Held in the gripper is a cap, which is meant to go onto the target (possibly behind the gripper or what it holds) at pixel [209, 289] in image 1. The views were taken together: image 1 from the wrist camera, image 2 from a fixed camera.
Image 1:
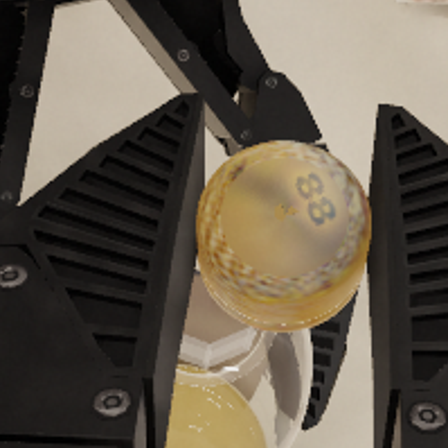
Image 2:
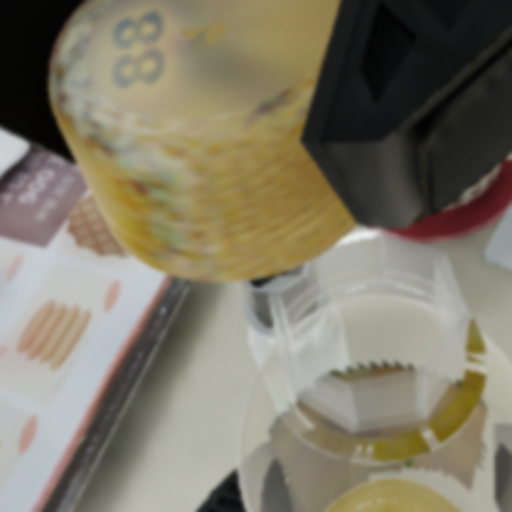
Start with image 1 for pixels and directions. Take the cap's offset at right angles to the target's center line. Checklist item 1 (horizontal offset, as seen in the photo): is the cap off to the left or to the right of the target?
Right

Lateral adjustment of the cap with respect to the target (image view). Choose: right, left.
Left

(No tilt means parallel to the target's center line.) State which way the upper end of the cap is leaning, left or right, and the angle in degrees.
Left, 5 degrees

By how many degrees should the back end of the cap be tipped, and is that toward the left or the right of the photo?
5°, toward the right.
